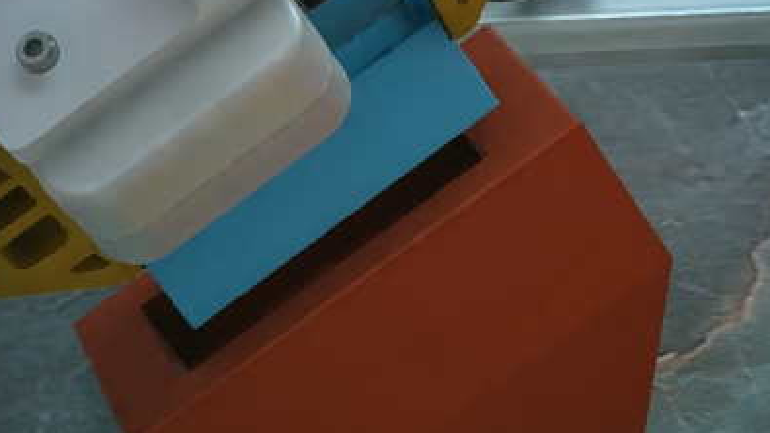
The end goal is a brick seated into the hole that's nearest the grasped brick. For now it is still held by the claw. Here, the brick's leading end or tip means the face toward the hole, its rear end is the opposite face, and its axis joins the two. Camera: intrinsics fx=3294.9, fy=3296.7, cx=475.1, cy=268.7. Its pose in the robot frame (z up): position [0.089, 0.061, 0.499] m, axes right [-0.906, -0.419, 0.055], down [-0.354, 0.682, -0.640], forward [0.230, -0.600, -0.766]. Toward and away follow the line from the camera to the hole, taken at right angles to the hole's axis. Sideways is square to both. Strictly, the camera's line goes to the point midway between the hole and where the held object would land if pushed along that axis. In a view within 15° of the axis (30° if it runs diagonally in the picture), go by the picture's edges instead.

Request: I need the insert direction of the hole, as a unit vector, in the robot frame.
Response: [-0.61, 0.00, -0.79]
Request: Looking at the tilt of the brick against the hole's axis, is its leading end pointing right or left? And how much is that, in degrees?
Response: 0 degrees
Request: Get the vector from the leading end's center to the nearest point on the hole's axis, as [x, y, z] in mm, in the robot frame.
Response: [3.9, 4.7, -3.1]
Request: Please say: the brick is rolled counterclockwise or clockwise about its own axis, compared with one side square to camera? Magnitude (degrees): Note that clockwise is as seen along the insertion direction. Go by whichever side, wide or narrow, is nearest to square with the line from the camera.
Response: 0 degrees
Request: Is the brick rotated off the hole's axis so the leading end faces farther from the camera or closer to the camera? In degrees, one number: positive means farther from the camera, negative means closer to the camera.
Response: -4
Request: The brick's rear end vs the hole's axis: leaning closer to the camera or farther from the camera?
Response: Farther
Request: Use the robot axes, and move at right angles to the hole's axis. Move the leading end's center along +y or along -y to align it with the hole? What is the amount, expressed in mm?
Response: +y, 4.7 mm
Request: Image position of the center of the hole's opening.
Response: (310, 232)
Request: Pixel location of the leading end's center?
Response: (328, 190)
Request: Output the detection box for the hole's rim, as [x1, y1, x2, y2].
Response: [140, 93, 489, 380]
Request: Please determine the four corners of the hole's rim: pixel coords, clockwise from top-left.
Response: (140, 307), (436, 93), (489, 154), (177, 380)
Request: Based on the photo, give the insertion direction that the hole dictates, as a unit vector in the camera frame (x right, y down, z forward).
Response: [0.51, 0.72, 0.46]
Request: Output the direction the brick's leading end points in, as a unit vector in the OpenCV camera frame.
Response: [0.54, 0.74, 0.40]
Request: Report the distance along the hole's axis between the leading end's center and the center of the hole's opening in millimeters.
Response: 4.9 mm
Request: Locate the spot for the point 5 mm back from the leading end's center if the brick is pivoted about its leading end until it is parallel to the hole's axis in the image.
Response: (312, 168)
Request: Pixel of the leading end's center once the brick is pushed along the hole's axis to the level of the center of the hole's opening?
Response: (343, 210)
